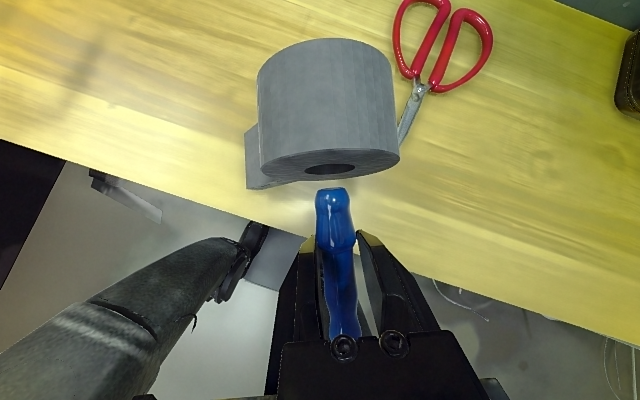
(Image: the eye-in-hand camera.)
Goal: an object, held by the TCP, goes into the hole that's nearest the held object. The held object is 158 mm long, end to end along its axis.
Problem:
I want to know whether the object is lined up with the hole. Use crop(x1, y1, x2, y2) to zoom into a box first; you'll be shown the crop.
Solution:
crop(220, 110, 460, 350)
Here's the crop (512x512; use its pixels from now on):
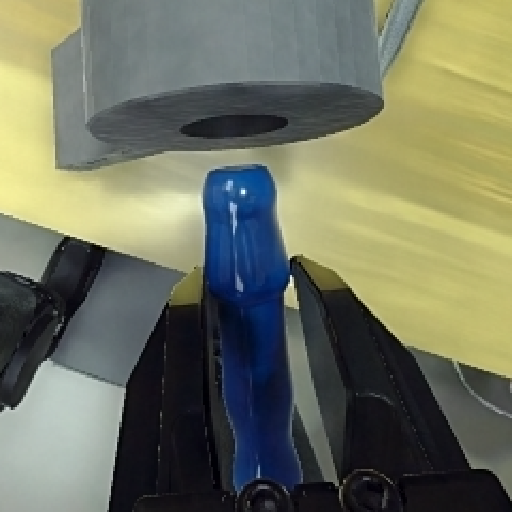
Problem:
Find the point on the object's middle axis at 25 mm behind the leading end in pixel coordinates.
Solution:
[246, 266]
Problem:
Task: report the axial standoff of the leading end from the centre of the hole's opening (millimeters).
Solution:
11
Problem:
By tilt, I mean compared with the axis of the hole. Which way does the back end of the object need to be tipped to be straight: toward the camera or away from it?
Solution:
The back end needs to be tipped toward the camera.
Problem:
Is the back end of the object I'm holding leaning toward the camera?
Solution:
No.
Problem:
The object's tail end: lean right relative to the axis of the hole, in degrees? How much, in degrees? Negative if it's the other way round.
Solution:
1.4
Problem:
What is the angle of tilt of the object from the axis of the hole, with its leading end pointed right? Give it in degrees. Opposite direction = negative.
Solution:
-1.4
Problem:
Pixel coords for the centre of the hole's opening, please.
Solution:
[233, 127]
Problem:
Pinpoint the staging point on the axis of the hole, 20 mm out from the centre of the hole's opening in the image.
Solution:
[239, 205]
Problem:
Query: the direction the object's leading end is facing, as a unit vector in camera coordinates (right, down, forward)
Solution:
[-0.10, -0.99, -0.14]
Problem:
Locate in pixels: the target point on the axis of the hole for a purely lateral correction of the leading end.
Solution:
[236, 169]
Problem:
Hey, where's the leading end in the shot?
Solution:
[236, 167]
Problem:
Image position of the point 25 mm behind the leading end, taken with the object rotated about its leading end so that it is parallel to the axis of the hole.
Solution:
[243, 270]
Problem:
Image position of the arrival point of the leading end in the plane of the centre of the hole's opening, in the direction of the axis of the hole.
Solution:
[233, 124]
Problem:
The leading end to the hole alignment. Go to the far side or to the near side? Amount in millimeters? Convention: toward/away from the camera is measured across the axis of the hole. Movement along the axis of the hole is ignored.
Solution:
Unclear from this view: probably between 2 mm to the near side and 10 mm to the far side. I'd look again from closer, or from another side.
